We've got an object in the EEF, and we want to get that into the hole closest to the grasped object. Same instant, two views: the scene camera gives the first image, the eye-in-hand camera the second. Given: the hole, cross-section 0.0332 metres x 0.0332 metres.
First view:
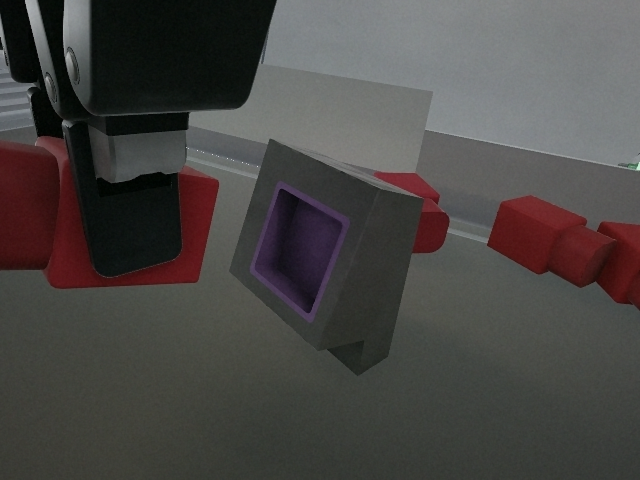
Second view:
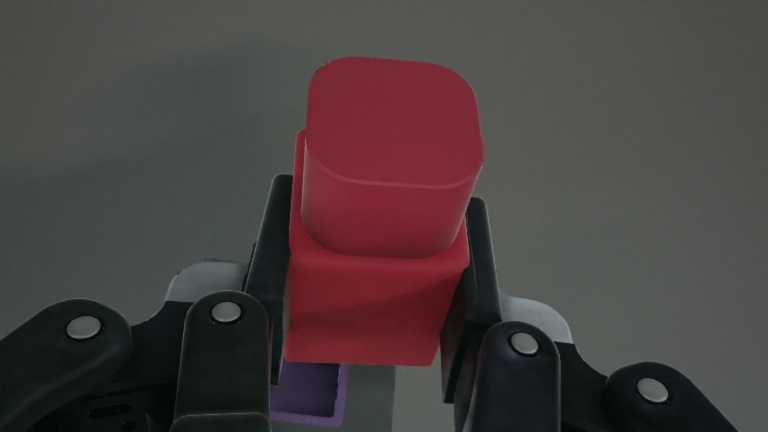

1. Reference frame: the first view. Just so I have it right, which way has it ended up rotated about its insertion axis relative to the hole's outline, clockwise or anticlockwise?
Anticlockwise
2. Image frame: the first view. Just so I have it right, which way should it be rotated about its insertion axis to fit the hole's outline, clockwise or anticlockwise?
Clockwise
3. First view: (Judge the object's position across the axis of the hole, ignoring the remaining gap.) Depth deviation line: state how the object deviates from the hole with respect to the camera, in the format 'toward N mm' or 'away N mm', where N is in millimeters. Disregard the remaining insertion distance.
away 17 mm
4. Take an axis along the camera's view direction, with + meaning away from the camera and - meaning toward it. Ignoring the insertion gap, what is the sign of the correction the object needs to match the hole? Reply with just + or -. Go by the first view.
-
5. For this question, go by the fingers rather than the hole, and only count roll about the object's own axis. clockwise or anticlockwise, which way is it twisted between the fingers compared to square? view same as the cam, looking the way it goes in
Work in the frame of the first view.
anticlockwise
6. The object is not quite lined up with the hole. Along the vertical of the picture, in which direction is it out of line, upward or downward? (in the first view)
Upward
